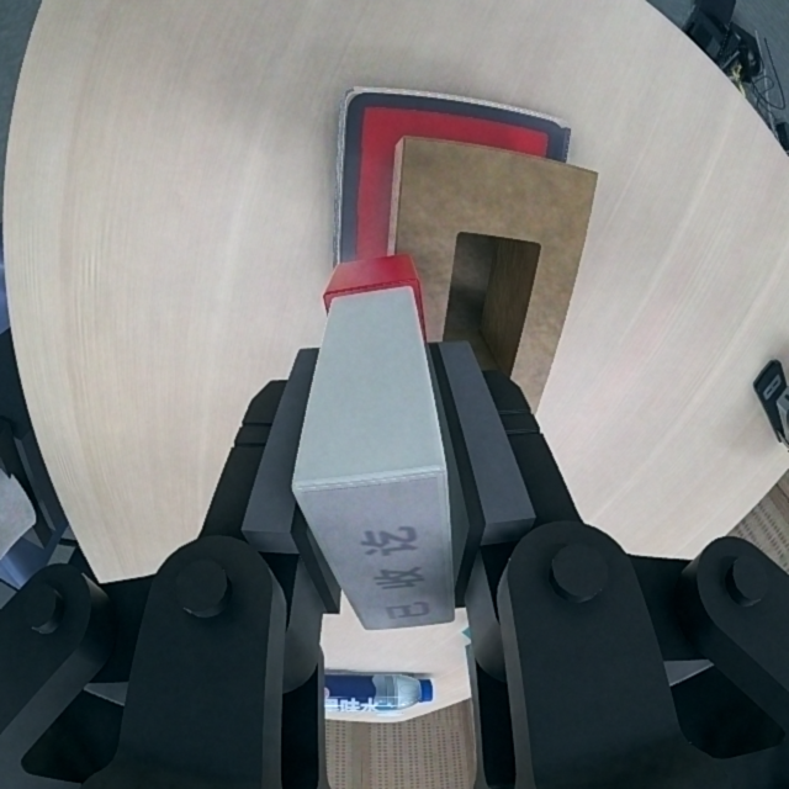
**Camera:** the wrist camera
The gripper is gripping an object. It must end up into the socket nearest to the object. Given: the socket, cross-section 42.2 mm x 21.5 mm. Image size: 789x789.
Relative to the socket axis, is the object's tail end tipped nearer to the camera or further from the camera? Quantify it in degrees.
1° nearer
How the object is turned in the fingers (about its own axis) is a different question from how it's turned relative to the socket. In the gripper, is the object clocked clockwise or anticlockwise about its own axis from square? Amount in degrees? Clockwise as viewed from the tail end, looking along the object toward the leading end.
6° anticlockwise
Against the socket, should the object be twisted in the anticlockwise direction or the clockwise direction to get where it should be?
clockwise
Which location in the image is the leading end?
x=384, y=332
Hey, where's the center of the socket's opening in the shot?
x=486, y=316
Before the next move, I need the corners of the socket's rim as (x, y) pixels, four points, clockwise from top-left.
x=457, y=231, x=541, y=243, x=507, y=387, x=435, y=383
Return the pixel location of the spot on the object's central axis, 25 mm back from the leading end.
x=386, y=386
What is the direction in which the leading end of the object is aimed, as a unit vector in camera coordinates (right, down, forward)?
[-0.03, -0.55, 0.84]
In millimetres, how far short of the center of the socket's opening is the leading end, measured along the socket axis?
3.2 mm
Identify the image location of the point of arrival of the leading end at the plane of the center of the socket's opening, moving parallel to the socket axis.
x=384, y=327
